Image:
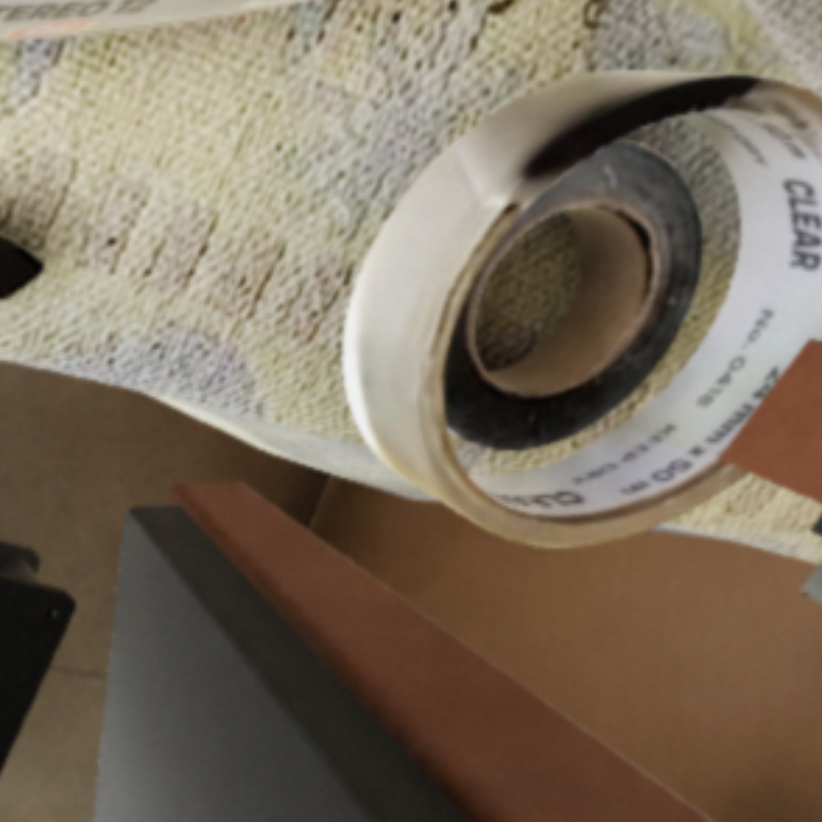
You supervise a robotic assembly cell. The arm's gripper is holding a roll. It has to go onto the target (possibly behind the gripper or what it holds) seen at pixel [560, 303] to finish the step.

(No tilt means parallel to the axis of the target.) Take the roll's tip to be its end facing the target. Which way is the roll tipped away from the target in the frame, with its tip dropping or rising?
rising
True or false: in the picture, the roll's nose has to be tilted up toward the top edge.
False
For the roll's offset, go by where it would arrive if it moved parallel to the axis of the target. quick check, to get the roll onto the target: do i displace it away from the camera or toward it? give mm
away from the camera, 12.9 mm
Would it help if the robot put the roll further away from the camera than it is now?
Yes
